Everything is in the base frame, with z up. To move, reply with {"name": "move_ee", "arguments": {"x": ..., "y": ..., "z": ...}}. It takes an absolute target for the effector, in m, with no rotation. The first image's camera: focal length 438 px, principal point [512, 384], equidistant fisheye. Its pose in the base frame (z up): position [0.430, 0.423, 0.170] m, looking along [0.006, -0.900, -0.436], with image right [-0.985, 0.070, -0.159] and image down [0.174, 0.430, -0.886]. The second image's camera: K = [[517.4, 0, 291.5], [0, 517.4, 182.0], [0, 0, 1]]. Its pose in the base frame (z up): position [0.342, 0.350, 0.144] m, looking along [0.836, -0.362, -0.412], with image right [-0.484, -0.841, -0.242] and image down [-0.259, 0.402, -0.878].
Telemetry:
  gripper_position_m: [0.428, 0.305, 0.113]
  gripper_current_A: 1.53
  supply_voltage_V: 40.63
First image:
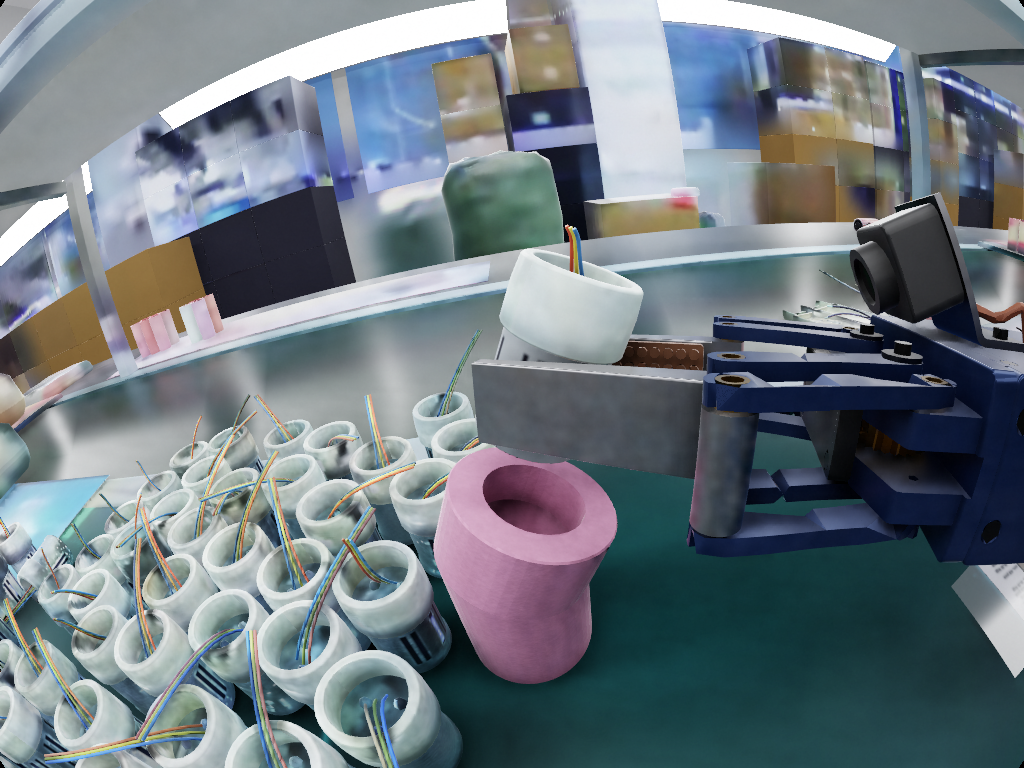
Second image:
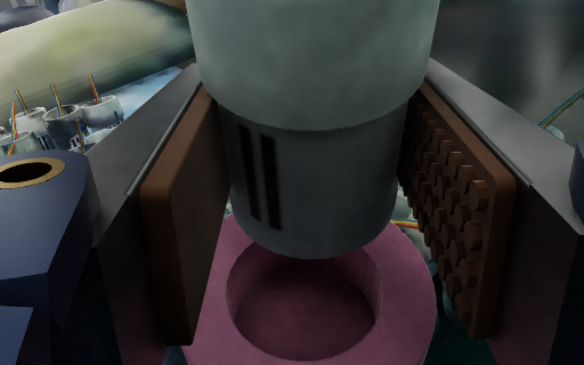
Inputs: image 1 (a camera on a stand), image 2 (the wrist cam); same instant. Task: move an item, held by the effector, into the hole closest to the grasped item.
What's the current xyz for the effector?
[0.428, 0.305, 0.113]

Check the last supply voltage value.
40.63 V

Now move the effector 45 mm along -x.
{"name": "move_ee", "arguments": {"x": 0.383, "y": 0.305, "z": 0.113}}
